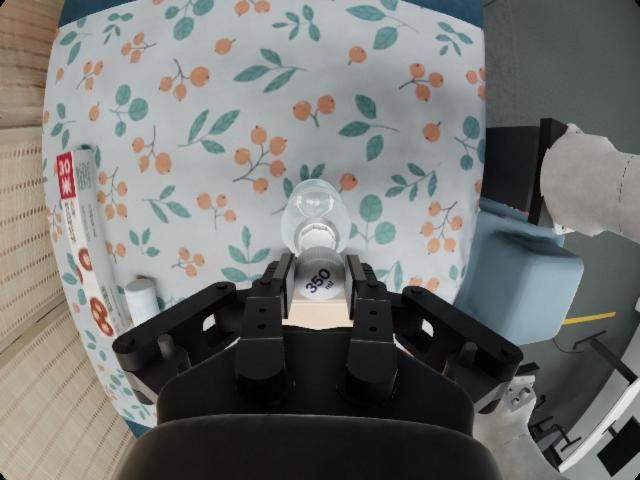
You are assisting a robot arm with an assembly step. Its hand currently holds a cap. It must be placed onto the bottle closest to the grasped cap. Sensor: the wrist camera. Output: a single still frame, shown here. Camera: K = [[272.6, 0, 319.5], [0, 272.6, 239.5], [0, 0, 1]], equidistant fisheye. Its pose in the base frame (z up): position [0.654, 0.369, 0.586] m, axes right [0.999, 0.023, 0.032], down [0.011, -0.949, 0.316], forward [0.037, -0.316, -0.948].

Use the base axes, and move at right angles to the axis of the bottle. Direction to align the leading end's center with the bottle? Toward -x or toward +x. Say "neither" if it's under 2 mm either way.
neither
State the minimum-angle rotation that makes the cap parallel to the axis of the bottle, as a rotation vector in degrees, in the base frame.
[-10, 0, 0]
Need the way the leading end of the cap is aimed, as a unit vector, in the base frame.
[-0.01, 0.18, -0.98]
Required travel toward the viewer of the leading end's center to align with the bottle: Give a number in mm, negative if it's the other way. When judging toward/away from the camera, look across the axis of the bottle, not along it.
7.2
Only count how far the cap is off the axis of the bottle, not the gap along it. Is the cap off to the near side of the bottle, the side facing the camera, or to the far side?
far
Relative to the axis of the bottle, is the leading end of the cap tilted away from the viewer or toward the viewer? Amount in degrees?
Toward, 10°
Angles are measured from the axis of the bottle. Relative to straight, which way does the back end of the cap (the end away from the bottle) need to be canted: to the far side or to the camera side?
Camera side
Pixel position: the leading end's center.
(319, 267)
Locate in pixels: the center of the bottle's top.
(317, 246)
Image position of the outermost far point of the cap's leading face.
(320, 286)
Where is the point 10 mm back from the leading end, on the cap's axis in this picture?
(319, 276)
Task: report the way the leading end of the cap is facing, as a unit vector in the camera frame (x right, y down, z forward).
[-0.04, -0.48, 0.88]
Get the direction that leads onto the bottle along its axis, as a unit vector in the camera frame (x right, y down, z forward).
[-0.03, -0.32, 0.95]
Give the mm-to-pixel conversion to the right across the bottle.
1.5
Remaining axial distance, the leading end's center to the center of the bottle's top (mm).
17.0 mm
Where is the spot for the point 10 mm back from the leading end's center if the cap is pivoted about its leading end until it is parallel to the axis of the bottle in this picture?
(319, 274)
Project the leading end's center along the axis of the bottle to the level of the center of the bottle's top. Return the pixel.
(318, 256)
